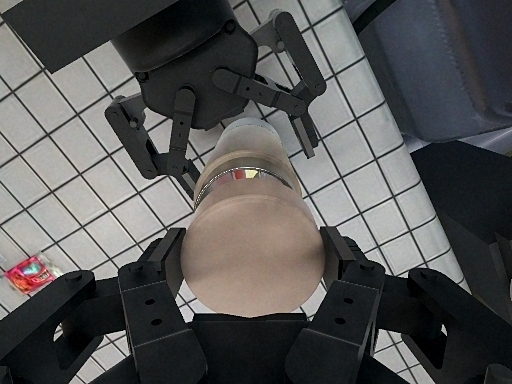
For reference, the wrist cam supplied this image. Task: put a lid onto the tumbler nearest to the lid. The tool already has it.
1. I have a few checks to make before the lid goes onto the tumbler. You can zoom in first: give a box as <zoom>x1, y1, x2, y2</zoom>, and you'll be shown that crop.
<zoom>120, 90, 350, 320</zoom>
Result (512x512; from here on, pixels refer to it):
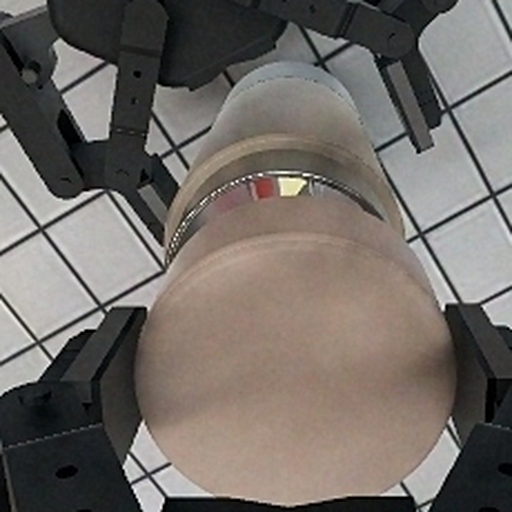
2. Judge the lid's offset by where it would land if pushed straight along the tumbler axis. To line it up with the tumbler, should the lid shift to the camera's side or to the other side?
the camera's side
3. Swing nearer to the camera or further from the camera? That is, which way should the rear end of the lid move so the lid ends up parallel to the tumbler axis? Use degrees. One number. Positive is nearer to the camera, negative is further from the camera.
0
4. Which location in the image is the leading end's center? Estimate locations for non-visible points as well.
[296, 327]
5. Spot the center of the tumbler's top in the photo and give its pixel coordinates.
[283, 285]
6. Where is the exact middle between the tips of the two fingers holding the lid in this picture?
[296, 348]
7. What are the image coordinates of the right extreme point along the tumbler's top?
[404, 287]
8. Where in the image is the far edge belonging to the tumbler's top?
[282, 390]
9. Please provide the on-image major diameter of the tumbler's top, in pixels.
241
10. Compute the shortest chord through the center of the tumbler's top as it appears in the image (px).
219
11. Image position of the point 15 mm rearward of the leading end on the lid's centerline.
[296, 361]
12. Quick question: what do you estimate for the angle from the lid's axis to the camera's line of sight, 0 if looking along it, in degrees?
28
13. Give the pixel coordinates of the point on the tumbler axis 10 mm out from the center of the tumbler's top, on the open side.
[283, 304]
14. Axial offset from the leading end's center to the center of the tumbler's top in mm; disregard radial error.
7.8 mm
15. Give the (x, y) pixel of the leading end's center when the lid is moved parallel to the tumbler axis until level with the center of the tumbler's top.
[296, 311]
